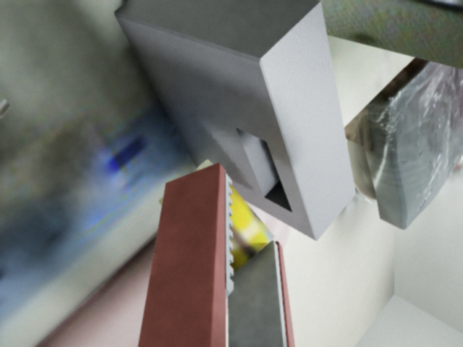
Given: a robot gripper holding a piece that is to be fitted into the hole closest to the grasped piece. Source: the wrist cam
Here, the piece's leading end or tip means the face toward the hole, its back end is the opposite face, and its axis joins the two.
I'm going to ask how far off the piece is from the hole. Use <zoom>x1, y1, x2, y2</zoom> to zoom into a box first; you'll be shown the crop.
<zoom>140, 90, 320, 270</zoom>
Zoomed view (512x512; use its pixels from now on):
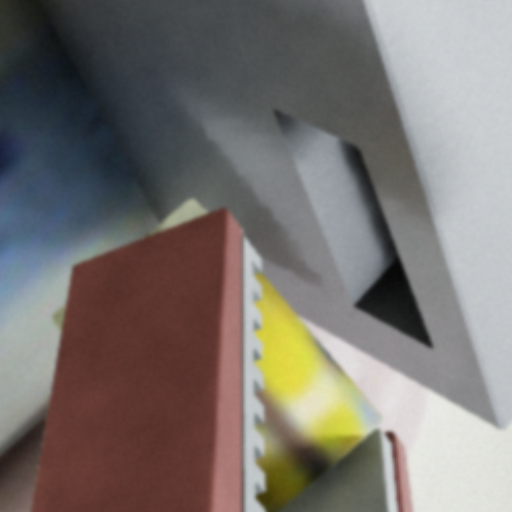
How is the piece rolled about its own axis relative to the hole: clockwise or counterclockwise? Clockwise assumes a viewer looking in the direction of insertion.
Counterclockwise
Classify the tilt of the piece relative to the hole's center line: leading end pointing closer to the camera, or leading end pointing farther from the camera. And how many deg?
Closer, 15.8°
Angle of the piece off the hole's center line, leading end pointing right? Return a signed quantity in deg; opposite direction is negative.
6.0
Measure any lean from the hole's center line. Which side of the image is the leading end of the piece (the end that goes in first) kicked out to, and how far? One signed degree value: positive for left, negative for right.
-6.0°
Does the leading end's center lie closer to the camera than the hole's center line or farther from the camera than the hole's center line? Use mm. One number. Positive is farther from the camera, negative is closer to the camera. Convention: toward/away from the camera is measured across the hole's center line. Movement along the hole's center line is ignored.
0.3
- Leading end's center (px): (291, 310)
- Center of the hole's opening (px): (357, 235)
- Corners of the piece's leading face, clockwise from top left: (192, 196), (218, 220), (386, 421), (353, 388)
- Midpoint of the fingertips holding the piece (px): (250, 369)
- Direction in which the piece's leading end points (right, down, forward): [0.75, -0.66, 0.06]
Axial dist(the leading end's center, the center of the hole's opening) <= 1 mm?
No
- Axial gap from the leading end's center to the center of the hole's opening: 12.8 mm
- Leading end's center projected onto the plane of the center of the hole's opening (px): (358, 237)
